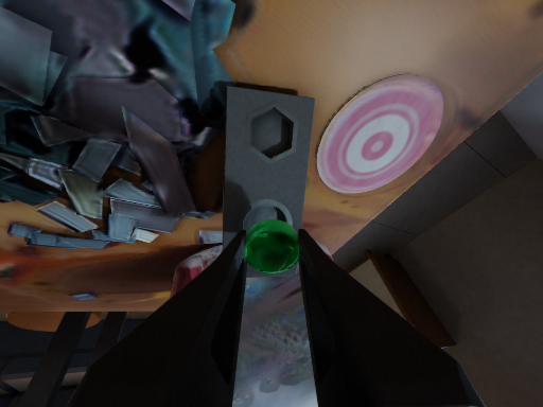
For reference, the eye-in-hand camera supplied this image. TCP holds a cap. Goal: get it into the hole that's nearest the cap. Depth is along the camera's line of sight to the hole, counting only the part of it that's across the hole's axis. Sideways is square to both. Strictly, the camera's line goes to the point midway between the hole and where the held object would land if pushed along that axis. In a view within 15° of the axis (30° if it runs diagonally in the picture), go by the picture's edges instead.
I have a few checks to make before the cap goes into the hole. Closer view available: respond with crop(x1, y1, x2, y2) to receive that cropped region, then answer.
crop(220, 190, 330, 300)
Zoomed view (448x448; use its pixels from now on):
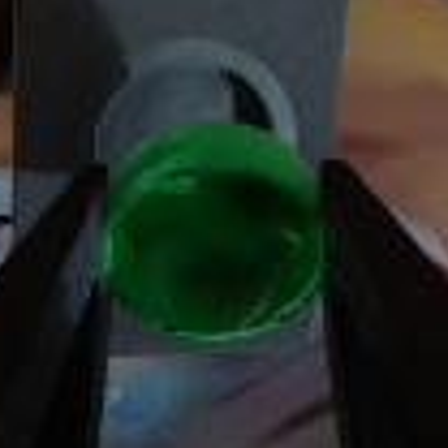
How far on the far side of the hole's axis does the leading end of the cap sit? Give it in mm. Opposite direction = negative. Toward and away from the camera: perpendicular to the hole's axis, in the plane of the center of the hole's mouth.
0.3
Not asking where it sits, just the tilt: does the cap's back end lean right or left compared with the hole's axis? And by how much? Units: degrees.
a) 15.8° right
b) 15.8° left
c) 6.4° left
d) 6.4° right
b
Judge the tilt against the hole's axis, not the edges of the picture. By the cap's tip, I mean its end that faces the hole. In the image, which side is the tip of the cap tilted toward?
Right
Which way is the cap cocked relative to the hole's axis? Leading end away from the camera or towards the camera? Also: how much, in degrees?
12.0° towards
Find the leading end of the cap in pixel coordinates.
[214, 203]
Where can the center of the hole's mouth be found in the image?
[186, 150]
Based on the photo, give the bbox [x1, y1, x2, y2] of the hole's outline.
[92, 59, 275, 236]
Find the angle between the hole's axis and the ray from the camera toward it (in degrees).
20.7
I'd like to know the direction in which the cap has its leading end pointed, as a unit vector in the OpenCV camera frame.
[-0.01, -0.49, 0.87]
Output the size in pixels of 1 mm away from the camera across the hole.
5.6
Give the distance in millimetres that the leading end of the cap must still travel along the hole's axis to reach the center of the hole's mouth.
23.1 mm
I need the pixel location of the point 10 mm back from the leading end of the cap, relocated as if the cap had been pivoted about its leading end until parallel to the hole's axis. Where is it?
[228, 233]
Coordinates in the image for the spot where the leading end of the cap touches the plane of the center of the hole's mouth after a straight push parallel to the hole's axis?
[188, 151]
